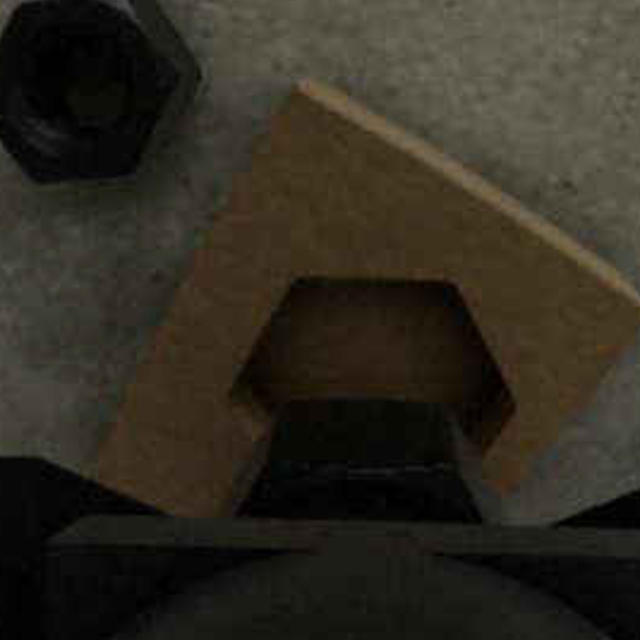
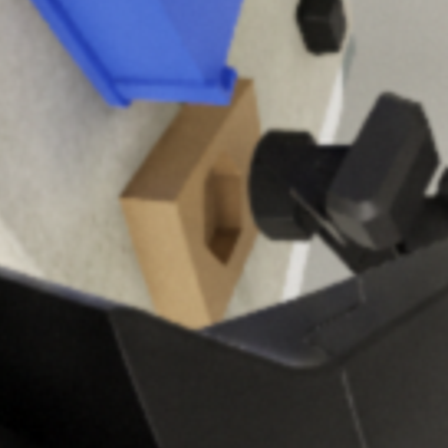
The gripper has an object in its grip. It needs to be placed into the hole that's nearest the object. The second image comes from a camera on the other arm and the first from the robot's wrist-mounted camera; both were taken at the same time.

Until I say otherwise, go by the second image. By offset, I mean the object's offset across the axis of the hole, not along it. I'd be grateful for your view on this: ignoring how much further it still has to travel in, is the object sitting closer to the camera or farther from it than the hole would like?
farther
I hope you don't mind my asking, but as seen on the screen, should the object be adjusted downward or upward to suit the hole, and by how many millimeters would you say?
Downward, 14 mm
